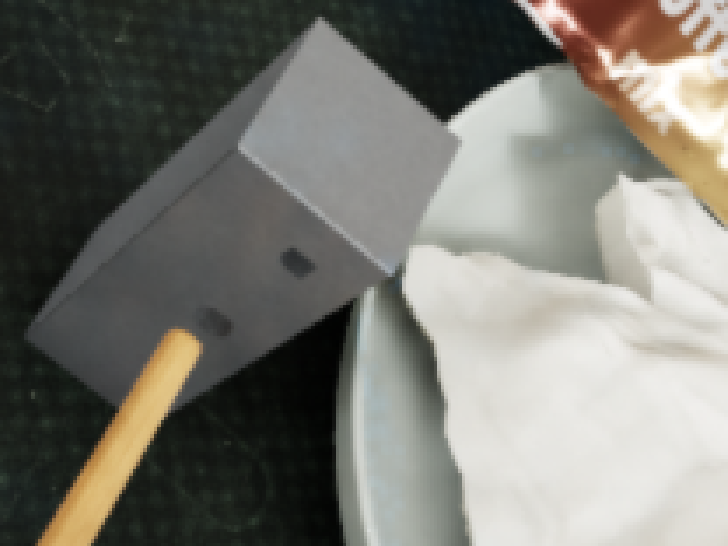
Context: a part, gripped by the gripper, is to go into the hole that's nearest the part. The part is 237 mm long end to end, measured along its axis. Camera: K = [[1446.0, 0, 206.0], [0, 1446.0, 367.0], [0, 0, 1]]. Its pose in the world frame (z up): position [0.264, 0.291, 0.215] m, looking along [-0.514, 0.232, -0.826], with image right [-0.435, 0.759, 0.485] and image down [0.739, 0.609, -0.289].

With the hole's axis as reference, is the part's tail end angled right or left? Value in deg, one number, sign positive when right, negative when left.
+1
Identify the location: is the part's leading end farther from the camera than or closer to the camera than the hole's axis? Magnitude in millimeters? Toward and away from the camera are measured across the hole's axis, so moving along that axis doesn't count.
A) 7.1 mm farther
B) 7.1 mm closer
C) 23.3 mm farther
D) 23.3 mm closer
B
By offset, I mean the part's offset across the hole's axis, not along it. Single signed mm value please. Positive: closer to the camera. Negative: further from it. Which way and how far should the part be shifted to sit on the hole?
-7.1
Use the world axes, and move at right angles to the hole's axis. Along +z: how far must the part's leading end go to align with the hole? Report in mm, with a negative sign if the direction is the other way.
-6.3
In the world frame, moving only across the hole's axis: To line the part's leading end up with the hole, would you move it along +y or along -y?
+y
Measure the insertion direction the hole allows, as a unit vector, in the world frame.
[-1.00, 0.00, 0.00]
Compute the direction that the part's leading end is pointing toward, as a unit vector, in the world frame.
[-1.00, -0.01, -0.01]
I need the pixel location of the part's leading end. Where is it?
(186, 338)
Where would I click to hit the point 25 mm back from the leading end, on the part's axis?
(102, 480)
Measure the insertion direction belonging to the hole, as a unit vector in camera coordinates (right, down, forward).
[0.44, -0.74, 0.51]
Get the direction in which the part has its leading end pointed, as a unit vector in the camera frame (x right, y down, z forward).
[0.43, -0.74, 0.52]
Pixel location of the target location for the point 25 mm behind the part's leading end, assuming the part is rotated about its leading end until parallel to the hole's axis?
(100, 479)
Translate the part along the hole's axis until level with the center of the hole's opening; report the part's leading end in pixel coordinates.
(214, 291)
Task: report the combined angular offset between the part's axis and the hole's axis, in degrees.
1°
